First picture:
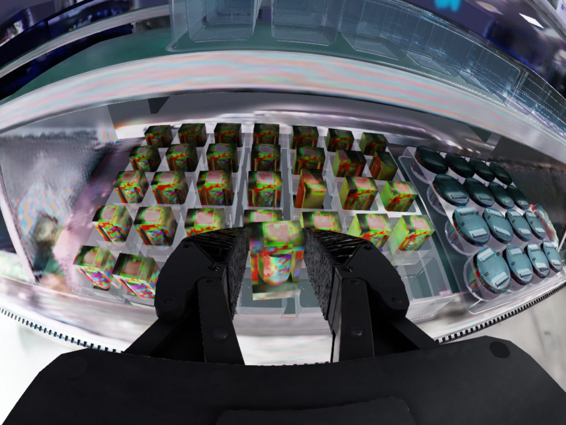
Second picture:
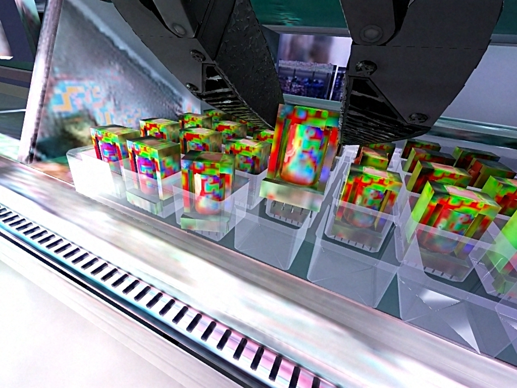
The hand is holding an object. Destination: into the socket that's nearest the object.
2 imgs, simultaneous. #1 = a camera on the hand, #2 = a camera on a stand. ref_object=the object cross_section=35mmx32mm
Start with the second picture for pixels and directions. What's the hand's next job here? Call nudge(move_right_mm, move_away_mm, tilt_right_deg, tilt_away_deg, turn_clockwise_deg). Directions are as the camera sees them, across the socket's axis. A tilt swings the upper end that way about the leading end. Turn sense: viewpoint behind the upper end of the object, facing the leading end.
nudge(-8.9, 3.3, -2, -9, 6)

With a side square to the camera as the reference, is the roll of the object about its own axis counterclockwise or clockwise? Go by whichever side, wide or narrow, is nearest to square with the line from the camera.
clockwise

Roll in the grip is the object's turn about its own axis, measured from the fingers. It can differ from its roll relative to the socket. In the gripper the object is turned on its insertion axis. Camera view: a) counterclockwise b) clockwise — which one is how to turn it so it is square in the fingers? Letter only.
b

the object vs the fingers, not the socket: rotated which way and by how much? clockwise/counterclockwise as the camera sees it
counterclockwise, 6°

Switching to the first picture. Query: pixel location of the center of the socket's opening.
(260, 282)

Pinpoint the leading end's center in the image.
(273, 281)

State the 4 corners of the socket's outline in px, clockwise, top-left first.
(236, 258), (286, 260), (288, 307), (232, 306)

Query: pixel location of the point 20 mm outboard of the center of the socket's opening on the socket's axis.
(260, 270)

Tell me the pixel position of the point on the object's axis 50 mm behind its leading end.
(276, 234)

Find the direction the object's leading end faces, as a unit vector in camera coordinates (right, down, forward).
[-0.06, 0.76, 0.64]

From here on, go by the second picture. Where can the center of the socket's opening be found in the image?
(277, 202)

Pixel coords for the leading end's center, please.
(292, 202)

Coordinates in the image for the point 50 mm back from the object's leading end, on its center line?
(312, 114)

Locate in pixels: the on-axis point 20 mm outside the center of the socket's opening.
(282, 172)

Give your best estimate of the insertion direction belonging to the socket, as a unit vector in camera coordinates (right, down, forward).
[-0.10, 0.87, 0.47]

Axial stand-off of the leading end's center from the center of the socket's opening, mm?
4 mm

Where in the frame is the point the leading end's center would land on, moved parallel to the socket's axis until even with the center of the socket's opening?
(291, 207)

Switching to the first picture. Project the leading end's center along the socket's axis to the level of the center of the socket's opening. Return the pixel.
(273, 283)
